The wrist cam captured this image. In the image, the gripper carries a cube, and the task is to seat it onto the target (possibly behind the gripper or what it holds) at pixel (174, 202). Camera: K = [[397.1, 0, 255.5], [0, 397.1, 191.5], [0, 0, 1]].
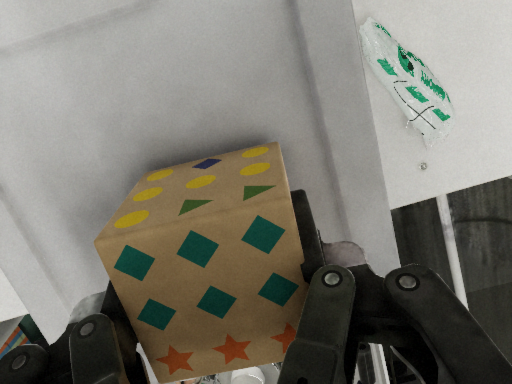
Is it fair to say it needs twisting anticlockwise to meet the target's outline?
Yes
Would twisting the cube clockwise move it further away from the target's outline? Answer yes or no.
Yes
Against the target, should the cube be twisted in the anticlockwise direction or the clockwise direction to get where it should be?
anticlockwise
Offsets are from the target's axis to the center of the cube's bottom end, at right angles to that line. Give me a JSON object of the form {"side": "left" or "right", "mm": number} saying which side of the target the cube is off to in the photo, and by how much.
{"side": "right", "mm": 24.2}
